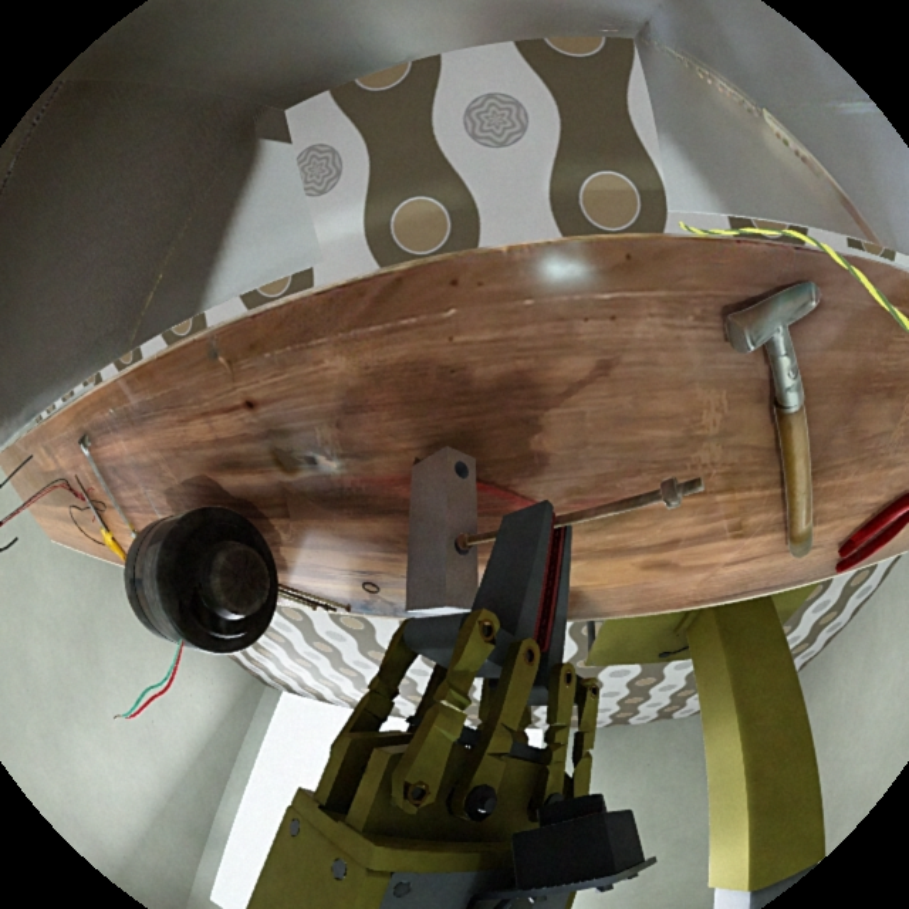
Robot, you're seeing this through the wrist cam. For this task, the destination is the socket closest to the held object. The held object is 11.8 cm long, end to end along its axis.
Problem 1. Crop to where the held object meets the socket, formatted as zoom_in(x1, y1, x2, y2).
zoom_in(400, 480, 550, 630)
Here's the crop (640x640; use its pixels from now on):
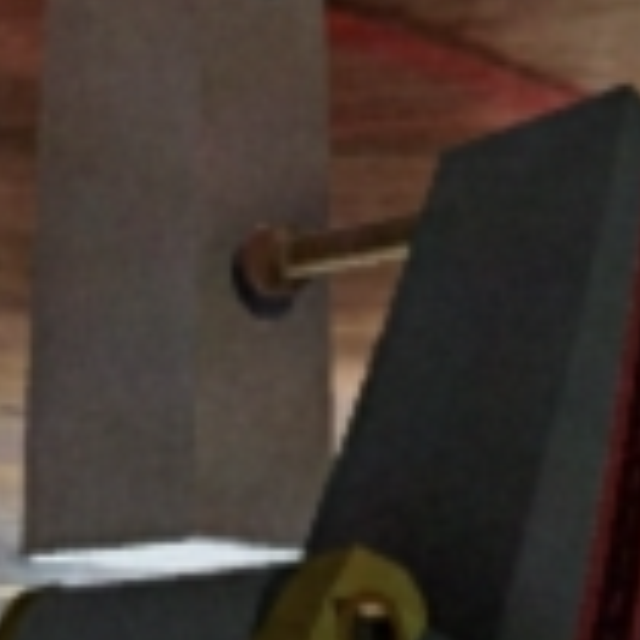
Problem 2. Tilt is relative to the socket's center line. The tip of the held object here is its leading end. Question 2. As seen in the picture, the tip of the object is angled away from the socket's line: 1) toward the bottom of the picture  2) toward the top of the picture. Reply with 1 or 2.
2
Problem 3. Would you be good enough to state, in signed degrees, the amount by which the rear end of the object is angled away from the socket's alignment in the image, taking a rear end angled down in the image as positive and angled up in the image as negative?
+4°
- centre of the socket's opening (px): (264,278)
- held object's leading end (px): (262,262)
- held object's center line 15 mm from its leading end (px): (353,244)
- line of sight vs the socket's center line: 44°
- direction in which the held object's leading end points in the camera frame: [-0.66, 0.29, 0.70]
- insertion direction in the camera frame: [-0.65, 0.36, 0.66]
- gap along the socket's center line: 0.4 mm
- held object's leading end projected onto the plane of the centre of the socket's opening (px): (260,262)
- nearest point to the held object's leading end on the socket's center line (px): (267,277)
